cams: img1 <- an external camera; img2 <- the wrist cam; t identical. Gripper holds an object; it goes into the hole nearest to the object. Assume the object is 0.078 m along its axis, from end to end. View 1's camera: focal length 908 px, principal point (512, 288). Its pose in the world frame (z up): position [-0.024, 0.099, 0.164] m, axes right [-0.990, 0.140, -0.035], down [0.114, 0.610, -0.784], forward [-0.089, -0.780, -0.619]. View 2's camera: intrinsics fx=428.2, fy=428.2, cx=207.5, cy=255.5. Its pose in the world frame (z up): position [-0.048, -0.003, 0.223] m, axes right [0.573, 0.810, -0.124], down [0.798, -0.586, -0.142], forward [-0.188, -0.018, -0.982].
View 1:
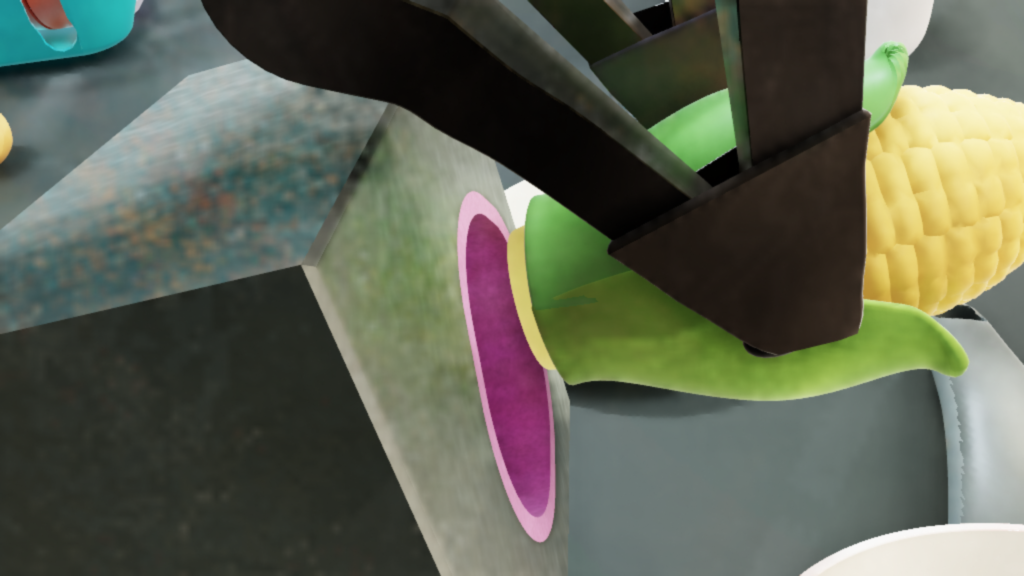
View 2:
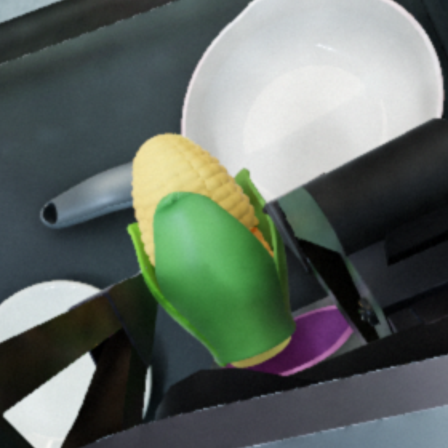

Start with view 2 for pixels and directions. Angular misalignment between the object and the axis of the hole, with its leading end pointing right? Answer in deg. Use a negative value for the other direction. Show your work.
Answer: Leading end at (261, 349)
50 mm back along its center line: (194, 216)
If it were straight, that would be at (193, 216)
The difference has a component of 0.7 px right
At about 3.06 px/mm, that's 0.7 / 3.06 = 0.2 mm
Its back end leans asin(0.2 / 50) = 0° that way
Answer: 0
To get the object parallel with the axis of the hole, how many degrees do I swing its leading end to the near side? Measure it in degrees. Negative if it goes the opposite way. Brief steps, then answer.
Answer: If it were straight, the object would be seen about 72° from end-on
It's seen about 70° from end-on
Its back end leans 72 - 70 = 2° to the near side, so its leading end points to the far side
Answer: 2
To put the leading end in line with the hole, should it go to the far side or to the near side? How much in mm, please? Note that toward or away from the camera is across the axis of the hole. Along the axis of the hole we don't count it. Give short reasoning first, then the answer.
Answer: View 2: leading end at (261, 349), hole at (289, 341)
View 1: leading end at (528, 300), hole at (514, 360)
Let g be the gap along the axis, d the offset away from view 2's camera, and s the offset to the right in view 2
s ≈ -9.7 mm
In view 2 it looks 1.7 mm out along the axis: 0.95 g + 0.32 d + 0.01 s = 1.7
In view 1 it looks -8.8 mm across the axis (down is positive): 0.75 d + 0.67 s = -8.8
Solving: g = 2.9 mm, d = -3.1 mm
Answer: far side, 3.1 mm
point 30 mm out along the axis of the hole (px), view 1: (715, 320)
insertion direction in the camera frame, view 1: [-0.96, 0.21, 0.19]
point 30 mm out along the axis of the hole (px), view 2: (250, 264)
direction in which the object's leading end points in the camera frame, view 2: [0.45, 0.89, 0.11]
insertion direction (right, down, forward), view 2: [0.45, 0.89, 0.07]
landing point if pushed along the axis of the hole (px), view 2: (265, 357)
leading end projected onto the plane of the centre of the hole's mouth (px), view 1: (510, 304)
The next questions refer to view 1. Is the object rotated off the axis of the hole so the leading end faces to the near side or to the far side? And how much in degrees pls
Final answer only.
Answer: far side, 2 degrees
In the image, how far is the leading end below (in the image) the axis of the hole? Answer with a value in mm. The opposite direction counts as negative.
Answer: -8.6
